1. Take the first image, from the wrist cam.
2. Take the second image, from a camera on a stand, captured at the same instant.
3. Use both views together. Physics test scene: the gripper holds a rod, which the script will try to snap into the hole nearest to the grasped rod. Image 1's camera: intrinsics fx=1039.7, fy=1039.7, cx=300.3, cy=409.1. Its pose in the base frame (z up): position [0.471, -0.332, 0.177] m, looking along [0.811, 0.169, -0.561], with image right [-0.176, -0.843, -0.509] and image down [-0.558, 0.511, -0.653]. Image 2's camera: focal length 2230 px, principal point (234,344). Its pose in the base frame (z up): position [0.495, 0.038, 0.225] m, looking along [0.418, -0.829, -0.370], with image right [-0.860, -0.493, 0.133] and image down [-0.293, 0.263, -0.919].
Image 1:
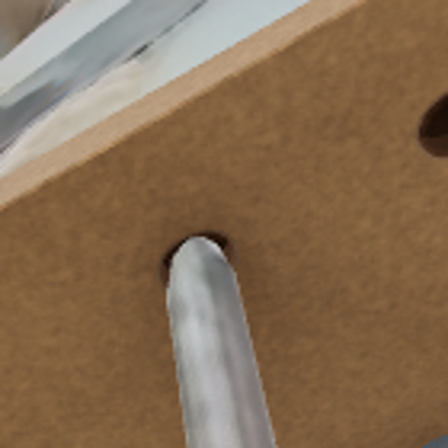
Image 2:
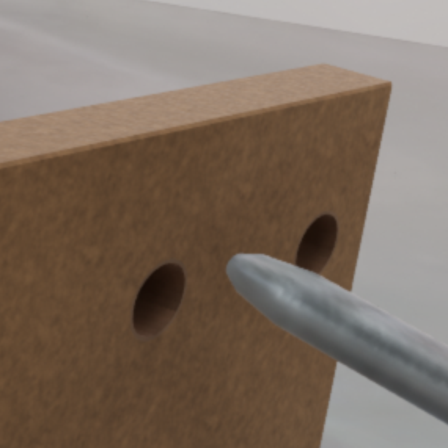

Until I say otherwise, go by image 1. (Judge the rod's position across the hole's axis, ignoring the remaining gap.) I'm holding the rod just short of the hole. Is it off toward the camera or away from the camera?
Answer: It's off toward the camera.
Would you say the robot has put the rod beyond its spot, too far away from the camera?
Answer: No
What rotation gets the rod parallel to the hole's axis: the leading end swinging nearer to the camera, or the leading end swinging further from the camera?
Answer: Further
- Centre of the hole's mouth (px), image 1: (198,265)
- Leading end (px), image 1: (193,246)
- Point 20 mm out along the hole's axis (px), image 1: (207,309)
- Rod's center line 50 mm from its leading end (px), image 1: (227,418)
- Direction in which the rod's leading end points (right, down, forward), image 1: [-0.19, -0.69, 0.69]
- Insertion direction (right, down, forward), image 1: [-0.18, -0.56, 0.81]
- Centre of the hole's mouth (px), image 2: (159,300)
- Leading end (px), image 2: (234,264)
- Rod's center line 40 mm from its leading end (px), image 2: (419,367)
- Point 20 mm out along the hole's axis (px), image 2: (254,332)
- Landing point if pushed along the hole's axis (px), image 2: (177,245)
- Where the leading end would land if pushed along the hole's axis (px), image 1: (188,222)
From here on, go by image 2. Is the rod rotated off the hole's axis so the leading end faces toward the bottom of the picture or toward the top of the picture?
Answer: Up
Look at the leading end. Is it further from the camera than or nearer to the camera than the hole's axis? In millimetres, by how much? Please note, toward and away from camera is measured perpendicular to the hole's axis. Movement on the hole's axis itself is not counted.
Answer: 0 mm
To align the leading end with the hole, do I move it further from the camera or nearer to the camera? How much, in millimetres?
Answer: 0 mm
